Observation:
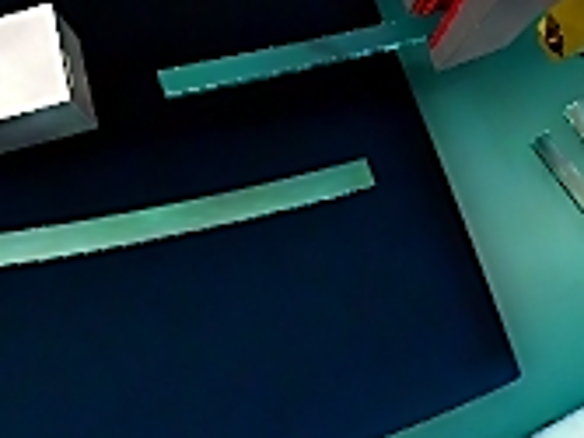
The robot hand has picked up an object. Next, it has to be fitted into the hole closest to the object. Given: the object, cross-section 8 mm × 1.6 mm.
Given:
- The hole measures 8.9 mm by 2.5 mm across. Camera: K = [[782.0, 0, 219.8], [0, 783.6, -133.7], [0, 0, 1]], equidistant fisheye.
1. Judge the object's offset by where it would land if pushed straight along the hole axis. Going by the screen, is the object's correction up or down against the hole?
The correction is up on the screen.

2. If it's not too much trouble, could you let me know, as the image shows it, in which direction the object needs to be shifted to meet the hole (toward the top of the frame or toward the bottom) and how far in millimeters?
Toward the top of the frame, 9.3 mm

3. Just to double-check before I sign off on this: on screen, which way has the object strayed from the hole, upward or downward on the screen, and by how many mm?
Downward, 9.3 mm

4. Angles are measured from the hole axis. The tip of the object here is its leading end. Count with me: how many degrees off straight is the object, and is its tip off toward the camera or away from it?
20 degrees, toward the camera.

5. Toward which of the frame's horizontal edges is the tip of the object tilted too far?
Toward the top edge
